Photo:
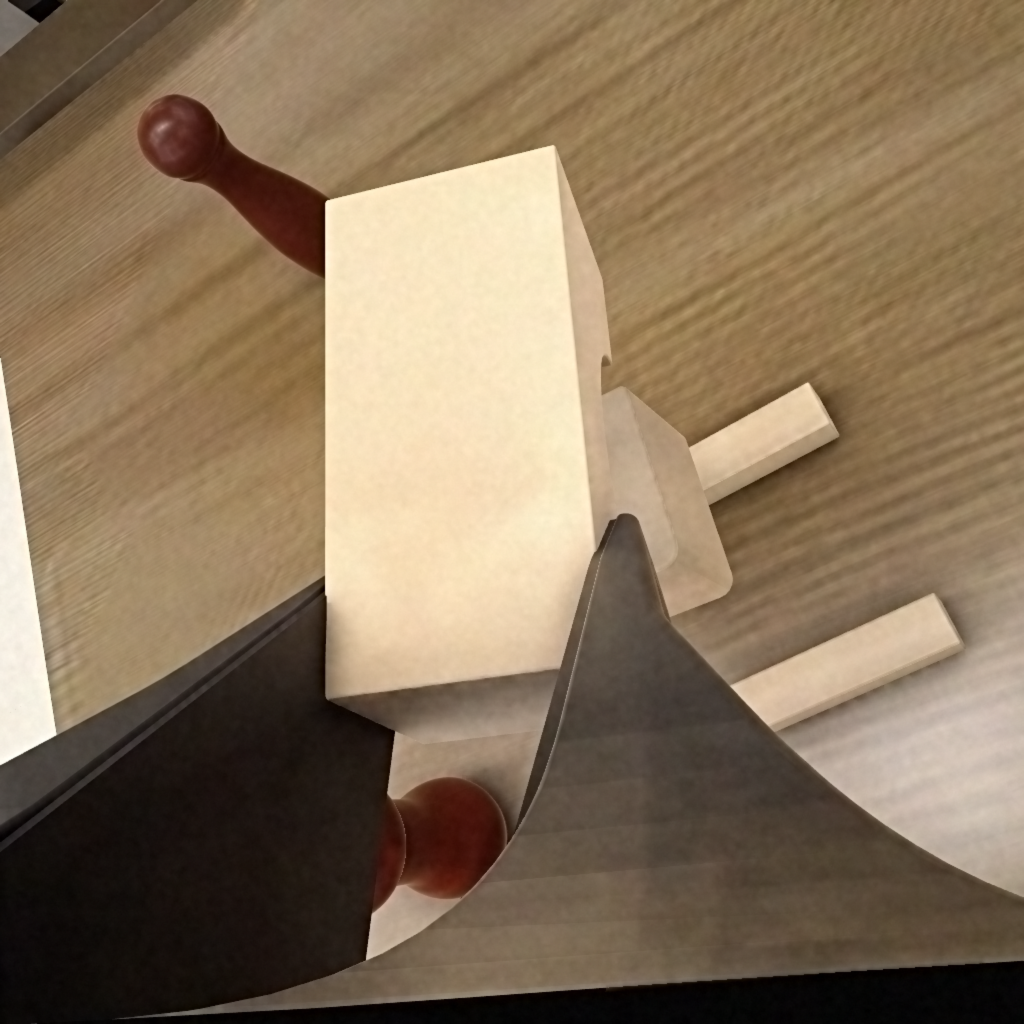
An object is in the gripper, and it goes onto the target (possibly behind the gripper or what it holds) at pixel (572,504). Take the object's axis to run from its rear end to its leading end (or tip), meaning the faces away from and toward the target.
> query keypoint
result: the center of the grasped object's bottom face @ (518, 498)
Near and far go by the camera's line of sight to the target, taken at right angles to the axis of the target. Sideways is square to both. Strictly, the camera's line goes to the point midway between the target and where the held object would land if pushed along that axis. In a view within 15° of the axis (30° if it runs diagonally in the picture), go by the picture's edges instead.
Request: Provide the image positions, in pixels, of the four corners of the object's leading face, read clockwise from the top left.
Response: (408, 320), (602, 278), (653, 717), (423, 745)
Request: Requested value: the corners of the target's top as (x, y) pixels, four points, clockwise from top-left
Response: (473, 454), (624, 383), (684, 561), (519, 627)
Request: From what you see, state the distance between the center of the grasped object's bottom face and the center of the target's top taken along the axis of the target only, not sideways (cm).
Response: 2.68
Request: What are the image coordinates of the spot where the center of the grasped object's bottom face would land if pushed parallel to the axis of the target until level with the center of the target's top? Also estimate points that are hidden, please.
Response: (598, 537)
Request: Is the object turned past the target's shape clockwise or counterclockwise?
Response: clockwise
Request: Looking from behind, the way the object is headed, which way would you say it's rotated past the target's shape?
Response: Clockwise.
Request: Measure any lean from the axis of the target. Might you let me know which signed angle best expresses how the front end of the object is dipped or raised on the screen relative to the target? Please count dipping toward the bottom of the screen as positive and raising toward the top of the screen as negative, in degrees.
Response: +12.2°
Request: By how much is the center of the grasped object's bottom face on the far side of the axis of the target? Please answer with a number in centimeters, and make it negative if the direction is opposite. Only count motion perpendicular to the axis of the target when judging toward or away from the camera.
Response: -0.65
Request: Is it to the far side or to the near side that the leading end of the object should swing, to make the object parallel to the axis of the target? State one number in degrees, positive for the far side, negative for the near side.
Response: -6.5
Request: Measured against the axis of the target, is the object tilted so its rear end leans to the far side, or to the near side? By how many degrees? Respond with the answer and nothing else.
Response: 6.5 deg to the near side
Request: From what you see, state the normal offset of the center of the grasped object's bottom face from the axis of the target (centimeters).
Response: 0.70
